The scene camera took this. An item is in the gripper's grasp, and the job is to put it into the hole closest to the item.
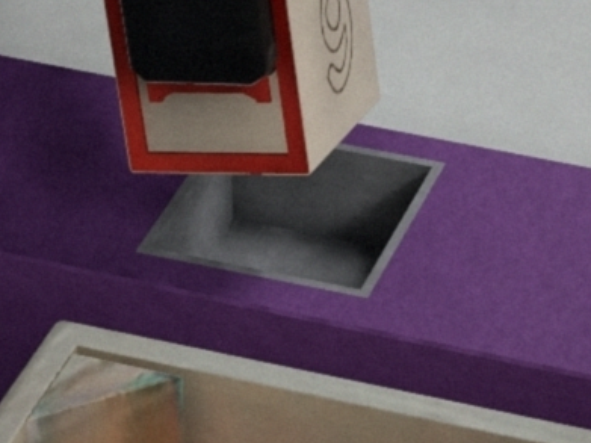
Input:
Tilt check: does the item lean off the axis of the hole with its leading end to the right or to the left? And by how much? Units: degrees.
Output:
7° right

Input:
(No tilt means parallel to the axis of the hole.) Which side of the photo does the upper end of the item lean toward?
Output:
The left.

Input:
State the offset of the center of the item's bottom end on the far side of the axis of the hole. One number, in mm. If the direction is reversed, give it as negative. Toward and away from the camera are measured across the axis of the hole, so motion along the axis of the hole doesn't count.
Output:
-7

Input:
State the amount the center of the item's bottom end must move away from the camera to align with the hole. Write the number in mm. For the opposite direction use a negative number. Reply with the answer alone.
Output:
7

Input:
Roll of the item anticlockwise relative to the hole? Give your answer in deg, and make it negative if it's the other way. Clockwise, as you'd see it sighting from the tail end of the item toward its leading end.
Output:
-1

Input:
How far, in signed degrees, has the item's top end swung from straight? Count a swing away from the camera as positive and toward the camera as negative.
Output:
+12°

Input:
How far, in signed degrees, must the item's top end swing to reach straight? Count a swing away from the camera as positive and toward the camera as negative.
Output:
-12°

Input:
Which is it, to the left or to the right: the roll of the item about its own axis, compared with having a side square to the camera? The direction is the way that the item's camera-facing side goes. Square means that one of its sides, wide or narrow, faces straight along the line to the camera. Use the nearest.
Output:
left

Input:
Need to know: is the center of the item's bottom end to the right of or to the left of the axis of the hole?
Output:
left

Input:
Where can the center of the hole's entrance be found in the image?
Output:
[293, 206]

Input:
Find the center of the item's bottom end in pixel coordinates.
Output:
[257, 135]

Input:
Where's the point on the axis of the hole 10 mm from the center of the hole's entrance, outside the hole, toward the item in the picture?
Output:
[293, 153]

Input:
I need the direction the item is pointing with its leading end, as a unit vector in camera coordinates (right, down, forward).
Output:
[0.13, 0.92, 0.36]

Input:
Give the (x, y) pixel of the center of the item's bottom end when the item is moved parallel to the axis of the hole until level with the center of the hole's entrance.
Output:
[258, 233]

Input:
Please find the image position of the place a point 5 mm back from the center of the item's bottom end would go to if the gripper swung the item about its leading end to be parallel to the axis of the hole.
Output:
[257, 107]

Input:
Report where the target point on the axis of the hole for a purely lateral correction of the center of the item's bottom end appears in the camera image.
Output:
[292, 109]
